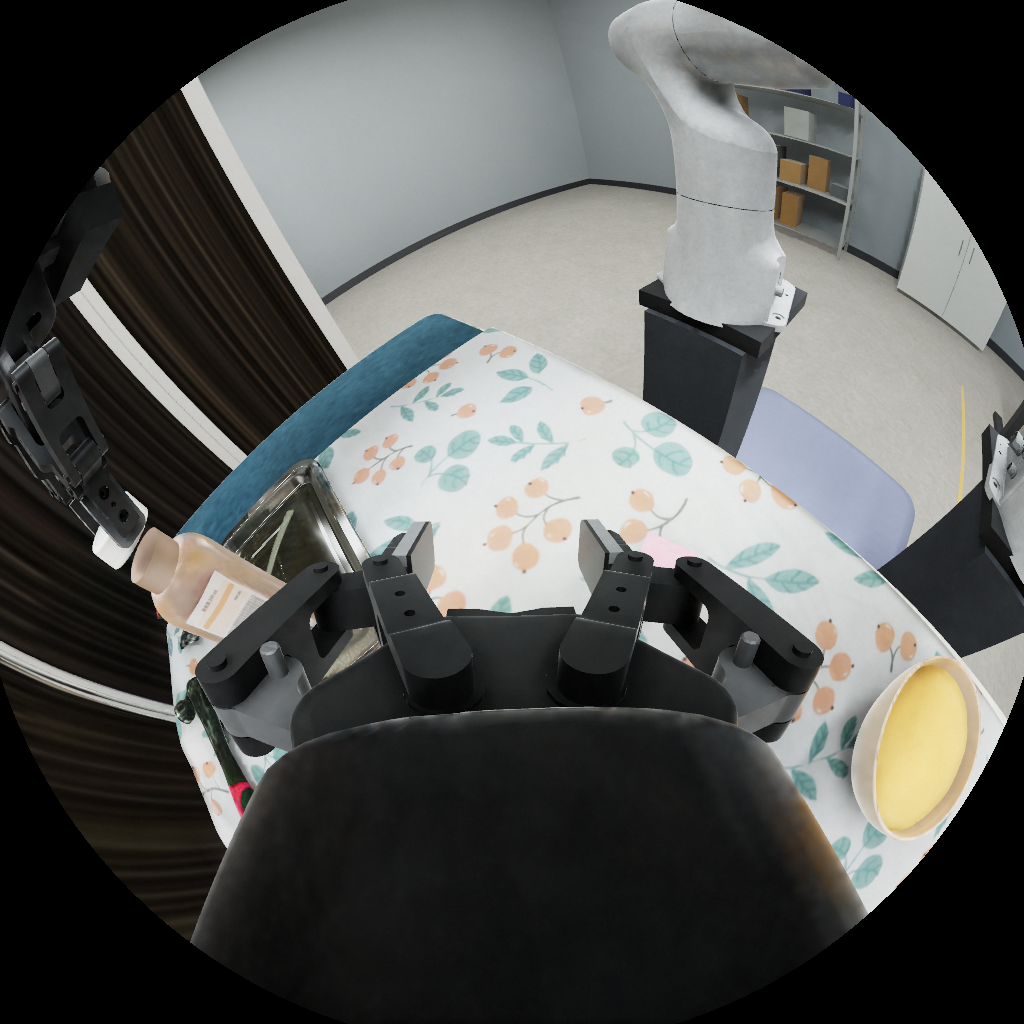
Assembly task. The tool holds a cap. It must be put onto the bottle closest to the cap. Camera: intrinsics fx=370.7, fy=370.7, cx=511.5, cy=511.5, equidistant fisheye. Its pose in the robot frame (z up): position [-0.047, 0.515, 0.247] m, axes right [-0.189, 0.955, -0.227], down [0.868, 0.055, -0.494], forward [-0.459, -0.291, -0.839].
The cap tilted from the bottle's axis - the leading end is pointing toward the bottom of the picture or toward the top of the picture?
down

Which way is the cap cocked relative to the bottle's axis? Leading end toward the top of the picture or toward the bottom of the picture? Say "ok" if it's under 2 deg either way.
down

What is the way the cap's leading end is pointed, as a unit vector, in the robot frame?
[0.08, 0.00, -1.00]

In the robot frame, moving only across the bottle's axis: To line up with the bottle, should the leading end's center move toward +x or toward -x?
+x

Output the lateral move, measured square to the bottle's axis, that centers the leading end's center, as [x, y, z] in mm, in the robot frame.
[4.3, -4.8, 0.0]

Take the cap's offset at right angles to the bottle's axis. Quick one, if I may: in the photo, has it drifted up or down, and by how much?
Up, 4 mm

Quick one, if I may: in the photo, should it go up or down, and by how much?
Down, 4 mm

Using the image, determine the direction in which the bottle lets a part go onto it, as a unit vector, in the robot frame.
[0.00, 0.00, -1.00]

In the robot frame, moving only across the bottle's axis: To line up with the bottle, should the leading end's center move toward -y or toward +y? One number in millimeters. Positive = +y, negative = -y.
-5

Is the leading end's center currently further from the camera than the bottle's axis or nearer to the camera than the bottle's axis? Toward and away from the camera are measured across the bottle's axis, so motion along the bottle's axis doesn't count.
nearer

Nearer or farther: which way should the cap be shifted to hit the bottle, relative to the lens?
Farther

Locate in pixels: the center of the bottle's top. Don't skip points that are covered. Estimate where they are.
(143, 554)

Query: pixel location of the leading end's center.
(129, 537)

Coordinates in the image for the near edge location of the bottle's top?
(151, 559)

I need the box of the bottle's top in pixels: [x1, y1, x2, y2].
[130, 527, 157, 582]

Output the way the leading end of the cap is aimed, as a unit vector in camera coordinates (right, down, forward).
[0.21, 0.56, 0.80]

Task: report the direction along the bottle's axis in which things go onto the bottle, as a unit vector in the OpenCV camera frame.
[0.23, 0.49, 0.84]

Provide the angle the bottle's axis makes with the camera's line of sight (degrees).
71.9 deg

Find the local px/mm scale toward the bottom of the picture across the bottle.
1.6

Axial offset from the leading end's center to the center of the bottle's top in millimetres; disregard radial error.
14 mm

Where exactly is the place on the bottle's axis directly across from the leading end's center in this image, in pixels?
(125, 543)

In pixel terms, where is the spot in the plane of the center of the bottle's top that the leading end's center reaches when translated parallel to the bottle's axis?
(147, 549)

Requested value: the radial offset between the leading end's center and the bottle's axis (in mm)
6 mm
